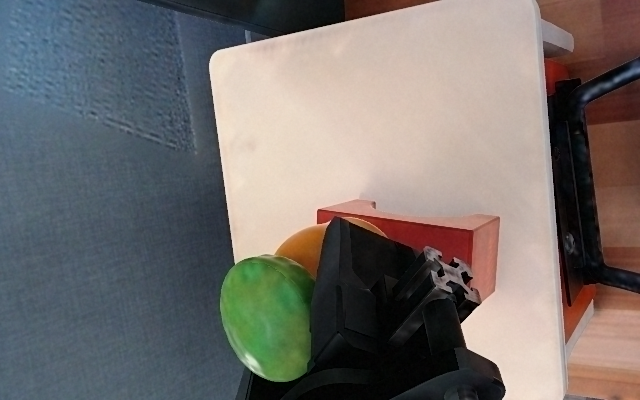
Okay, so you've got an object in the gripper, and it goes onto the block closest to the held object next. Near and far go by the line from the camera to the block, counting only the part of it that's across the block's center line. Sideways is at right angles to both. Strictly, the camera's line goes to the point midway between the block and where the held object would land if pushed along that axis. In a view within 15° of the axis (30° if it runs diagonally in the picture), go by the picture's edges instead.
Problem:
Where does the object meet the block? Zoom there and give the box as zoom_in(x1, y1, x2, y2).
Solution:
zoom_in(230, 50, 580, 400)
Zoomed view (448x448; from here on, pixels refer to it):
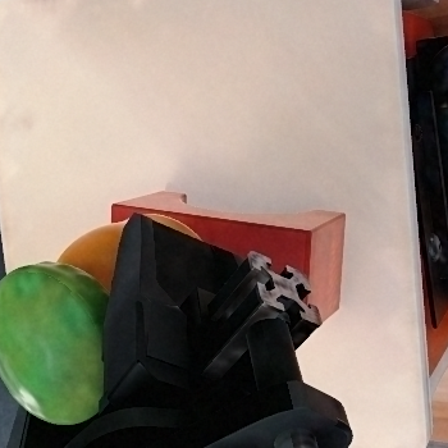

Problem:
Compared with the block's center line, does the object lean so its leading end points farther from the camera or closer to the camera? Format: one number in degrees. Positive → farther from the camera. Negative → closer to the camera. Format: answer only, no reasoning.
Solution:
-3

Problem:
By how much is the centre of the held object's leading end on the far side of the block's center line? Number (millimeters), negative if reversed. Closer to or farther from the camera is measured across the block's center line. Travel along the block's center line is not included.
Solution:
-2.9

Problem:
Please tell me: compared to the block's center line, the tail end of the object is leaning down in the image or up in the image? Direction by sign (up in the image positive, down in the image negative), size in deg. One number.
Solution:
-1

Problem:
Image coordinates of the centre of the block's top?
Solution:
(200, 267)

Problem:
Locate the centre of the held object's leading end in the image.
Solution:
(159, 287)

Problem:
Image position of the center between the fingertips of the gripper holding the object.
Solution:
(122, 304)

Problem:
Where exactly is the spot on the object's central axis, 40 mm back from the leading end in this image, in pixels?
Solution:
(51, 342)

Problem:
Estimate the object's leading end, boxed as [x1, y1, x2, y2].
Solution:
[99, 213, 227, 360]

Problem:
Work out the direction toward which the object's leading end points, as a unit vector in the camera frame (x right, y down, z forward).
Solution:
[0.58, -0.17, 0.79]

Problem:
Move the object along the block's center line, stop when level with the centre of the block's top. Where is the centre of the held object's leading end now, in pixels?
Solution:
(208, 264)

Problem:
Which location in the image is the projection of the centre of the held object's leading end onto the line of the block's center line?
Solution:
(150, 291)
